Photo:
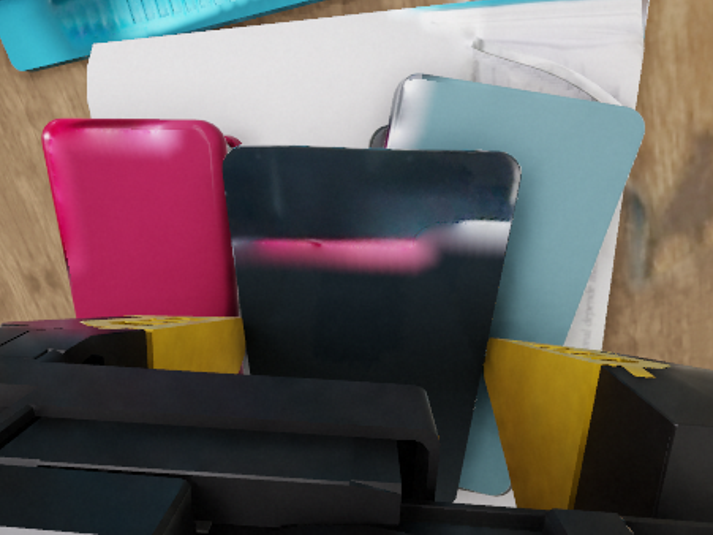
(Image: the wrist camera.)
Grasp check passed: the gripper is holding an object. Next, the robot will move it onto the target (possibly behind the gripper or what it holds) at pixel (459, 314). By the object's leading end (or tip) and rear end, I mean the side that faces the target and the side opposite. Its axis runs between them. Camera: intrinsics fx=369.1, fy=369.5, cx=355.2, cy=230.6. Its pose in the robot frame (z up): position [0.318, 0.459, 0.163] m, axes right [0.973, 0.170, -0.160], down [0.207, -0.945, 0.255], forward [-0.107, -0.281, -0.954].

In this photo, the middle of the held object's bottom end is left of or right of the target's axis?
left
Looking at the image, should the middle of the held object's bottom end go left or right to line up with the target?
right
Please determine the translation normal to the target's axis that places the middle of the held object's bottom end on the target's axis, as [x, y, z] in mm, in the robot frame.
[30.5, 18.9, 0.0]
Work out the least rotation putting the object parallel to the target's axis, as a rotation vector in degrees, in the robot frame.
[-8, -7, 0]
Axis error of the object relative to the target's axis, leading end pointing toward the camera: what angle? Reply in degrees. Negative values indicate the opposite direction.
10
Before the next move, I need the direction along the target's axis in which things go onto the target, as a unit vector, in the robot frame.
[0.00, 0.00, -1.00]
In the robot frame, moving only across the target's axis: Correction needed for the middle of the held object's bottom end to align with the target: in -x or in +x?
+x
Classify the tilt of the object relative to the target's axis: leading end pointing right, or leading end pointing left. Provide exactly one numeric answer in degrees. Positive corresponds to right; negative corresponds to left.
-5
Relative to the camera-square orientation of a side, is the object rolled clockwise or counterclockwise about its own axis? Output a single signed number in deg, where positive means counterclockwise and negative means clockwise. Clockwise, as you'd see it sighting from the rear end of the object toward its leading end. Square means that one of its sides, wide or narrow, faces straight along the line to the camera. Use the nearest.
1
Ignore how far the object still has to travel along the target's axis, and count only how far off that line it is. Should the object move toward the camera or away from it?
toward
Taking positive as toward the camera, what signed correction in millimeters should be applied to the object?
+12.8 mm
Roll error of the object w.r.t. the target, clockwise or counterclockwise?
counterclockwise
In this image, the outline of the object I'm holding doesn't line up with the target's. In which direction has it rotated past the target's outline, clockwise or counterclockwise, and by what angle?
Counterclockwise, 8°.
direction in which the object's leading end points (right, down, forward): [0.06, -0.41, 0.91]
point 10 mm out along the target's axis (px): [462, 328]
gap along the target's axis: 15.8 mm
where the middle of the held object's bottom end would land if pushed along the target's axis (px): [368, 338]
